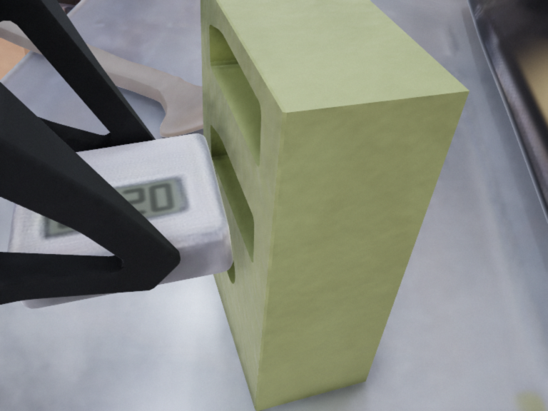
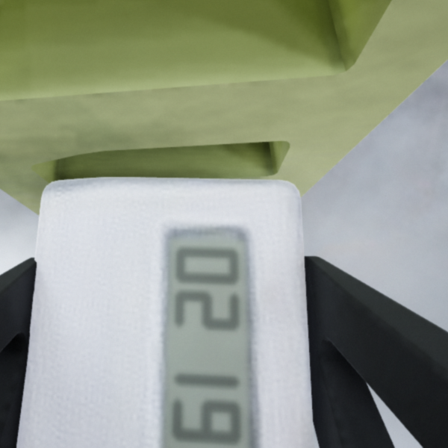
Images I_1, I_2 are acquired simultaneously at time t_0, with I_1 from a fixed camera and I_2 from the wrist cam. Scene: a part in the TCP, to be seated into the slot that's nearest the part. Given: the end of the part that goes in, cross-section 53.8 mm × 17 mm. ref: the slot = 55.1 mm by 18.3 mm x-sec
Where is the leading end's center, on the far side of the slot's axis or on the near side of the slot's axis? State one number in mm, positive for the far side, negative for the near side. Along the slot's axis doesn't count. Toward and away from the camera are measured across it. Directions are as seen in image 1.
-1.0
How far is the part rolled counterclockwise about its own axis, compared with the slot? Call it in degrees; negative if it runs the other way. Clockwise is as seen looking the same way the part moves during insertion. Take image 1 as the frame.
0
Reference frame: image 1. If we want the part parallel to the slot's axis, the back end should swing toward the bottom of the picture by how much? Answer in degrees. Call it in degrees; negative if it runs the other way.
-1
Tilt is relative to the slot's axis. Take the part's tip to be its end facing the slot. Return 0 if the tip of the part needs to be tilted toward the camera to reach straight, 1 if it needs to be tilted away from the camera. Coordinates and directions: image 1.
1
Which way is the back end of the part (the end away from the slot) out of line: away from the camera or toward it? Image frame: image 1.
Away from the camera
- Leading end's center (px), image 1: (218, 190)
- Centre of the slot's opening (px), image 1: (230, 183)
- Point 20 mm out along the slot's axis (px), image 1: (167, 193)
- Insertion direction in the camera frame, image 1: [0.95, -0.16, 0.27]
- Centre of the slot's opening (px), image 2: (158, 167)
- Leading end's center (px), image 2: (168, 185)
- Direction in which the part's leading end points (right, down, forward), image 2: [0.04, -0.98, 0.20]
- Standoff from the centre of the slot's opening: 4.3 mm
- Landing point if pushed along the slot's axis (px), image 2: (167, 167)
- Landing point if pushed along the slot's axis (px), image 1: (231, 188)
